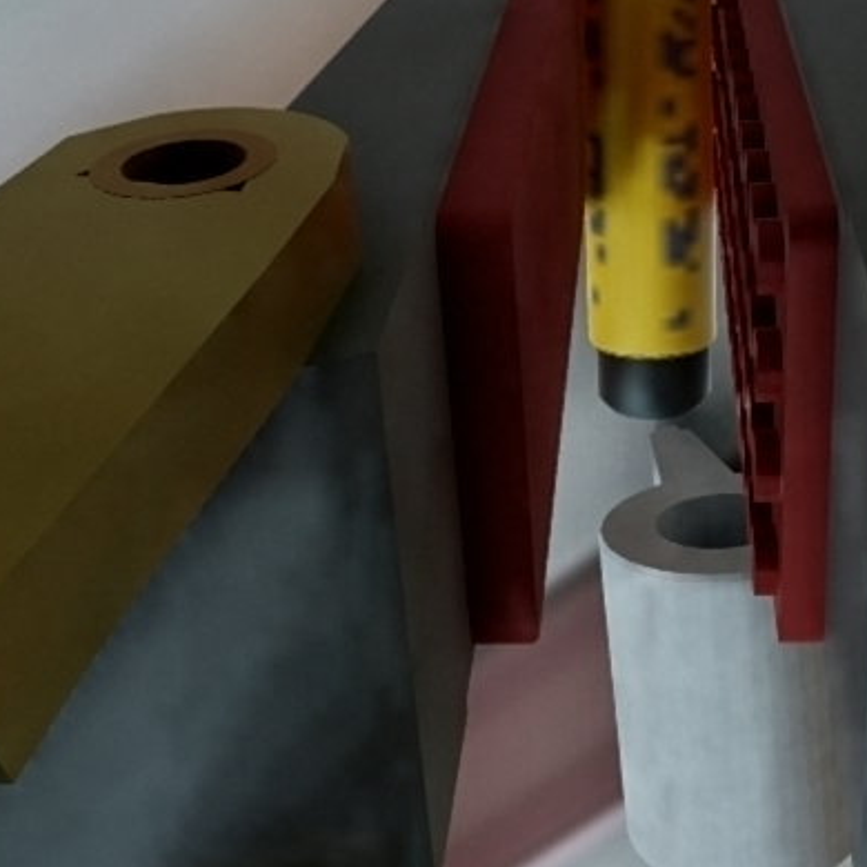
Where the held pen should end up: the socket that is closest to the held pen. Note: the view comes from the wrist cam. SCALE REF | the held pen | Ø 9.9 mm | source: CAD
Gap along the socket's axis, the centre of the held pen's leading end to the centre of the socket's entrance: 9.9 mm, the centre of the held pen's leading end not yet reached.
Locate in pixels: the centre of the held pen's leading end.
[654, 405]
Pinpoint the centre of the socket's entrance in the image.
[722, 520]
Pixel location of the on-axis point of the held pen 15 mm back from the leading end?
[650, 220]
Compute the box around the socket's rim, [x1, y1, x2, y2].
[654, 493, 789, 549]
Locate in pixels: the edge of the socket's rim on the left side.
[654, 525]
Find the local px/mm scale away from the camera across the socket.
5.1
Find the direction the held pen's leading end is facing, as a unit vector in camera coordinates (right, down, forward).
[0.03, 0.98, 0.21]
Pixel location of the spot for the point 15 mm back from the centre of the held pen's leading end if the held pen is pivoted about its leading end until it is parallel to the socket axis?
[637, 221]
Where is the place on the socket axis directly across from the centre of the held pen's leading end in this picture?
[712, 403]
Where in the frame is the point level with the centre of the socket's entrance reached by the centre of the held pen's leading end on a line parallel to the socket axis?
[664, 521]
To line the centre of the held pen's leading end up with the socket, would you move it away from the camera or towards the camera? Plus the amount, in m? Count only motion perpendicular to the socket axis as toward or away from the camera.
0.0007 m towards
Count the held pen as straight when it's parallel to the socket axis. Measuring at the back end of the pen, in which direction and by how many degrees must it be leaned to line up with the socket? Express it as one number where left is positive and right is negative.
+4°
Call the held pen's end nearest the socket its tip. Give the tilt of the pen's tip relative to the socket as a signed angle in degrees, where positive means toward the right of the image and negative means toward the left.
-4°
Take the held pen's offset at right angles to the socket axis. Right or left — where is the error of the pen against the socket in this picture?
Left
